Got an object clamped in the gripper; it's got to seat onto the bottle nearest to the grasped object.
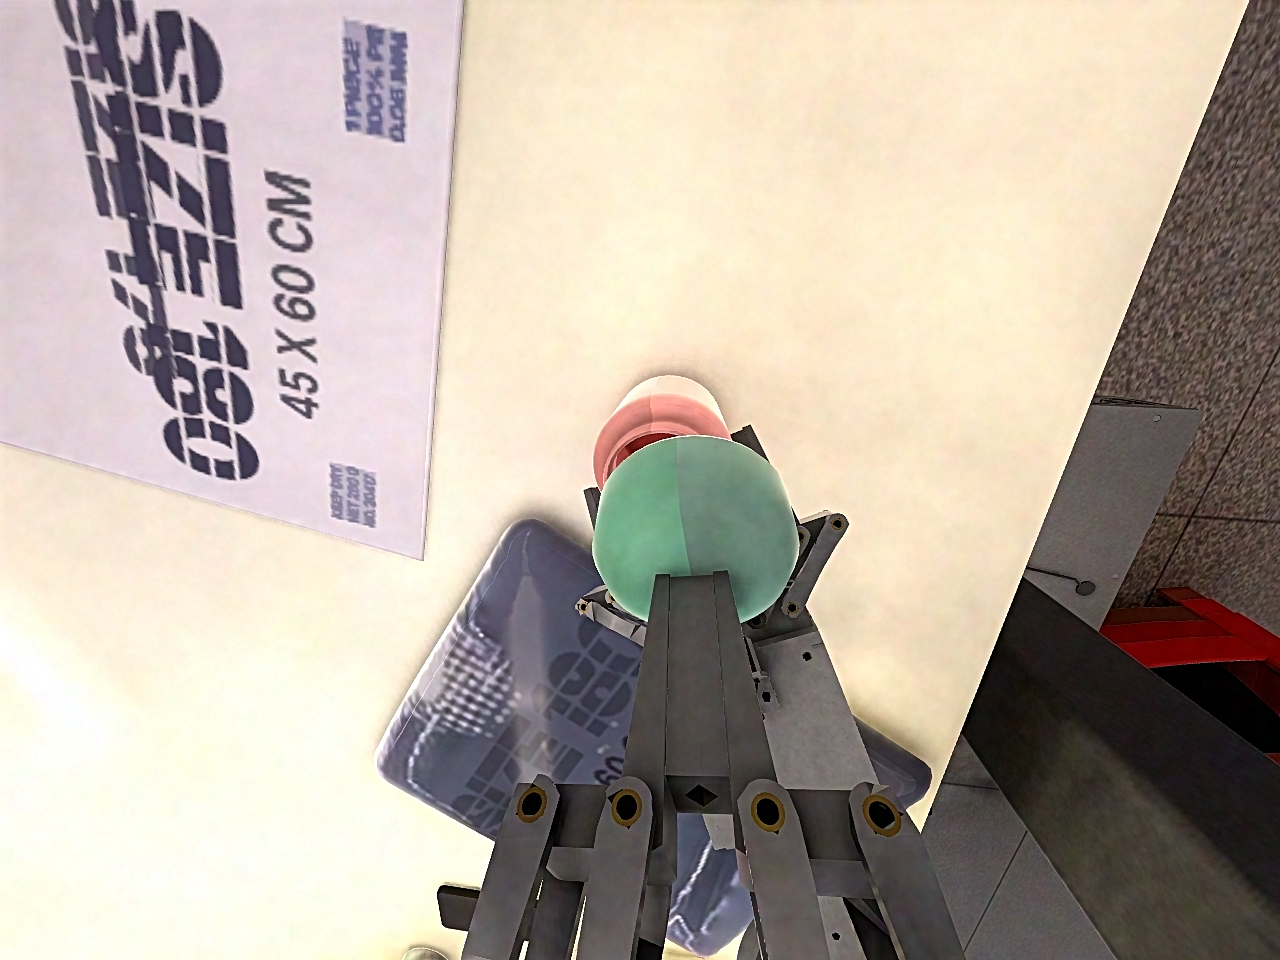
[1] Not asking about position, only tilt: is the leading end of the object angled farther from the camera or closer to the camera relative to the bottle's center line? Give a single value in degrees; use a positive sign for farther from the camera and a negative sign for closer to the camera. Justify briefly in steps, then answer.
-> If it were straight, the object would be seen about 24° from end-on
It's seen about 39° from end-on
Its tail end leans 39 - 24 = 15° farther from the camera, so its leading end points closer to the camera
Final answer: -15

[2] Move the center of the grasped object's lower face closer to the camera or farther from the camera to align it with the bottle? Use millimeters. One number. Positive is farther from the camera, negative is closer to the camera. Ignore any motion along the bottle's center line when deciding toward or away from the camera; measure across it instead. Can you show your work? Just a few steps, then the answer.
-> Leading end at (691, 510), bottle at (660, 481)
Gap along the axis ≈ 38.0 mm
Pushed straight on, it lands at (690, 478)
Its miss has a component of 3.8 px closer to the camera
Scale that way ≈ 1.93 px/mm
Offset = 3.8 / 1.93 = 2.0 mm
Final answer: +2.0

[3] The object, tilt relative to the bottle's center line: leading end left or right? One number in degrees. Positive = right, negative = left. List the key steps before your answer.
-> Leading end at (691, 510)
30 mm back along its center line: (693, 565)
If it were straight, that would be at (693, 546)
The difference has a component of 2.0 px right
At about 2.96 px/mm, that's 2.0 / 2.96 = 0.7 mm
Its tail end leans asin(0.7 / 30) = 1° that way, so its leading end points left
Final answer: -1

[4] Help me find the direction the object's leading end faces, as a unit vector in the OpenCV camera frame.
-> [0.08, -0.57, 0.82]
